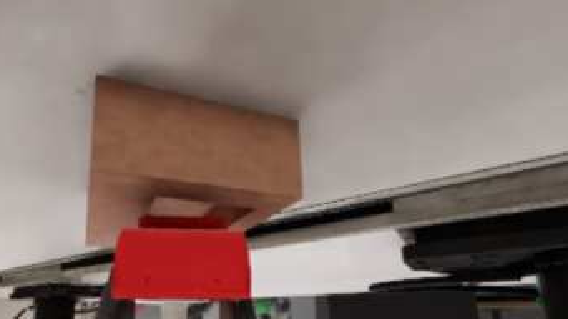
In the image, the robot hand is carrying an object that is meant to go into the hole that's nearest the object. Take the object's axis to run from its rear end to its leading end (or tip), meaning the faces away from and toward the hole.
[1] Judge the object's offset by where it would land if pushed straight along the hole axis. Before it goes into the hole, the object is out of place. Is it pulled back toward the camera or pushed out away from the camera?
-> Pulled back
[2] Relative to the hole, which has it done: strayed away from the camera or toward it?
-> toward
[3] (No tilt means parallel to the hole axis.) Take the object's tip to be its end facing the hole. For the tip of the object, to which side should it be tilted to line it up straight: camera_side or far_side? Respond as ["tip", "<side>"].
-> ["tip", "far_side"]
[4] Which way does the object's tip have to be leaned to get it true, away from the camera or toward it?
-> Away
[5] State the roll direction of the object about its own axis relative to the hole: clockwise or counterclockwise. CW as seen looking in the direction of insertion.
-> counterclockwise
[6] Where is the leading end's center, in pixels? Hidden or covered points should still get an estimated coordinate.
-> (182, 226)
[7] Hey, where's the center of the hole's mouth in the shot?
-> (182, 228)
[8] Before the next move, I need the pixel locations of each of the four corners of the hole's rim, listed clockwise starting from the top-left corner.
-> (156, 196), (256, 208), (197, 246), (129, 241)
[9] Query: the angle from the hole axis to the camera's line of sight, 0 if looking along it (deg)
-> 74 degrees
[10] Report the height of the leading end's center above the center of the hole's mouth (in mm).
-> 7.1 mm
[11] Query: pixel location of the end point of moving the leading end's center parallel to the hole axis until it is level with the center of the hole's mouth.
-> (182, 205)
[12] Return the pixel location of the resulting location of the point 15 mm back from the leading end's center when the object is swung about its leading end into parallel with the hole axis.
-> (182, 271)
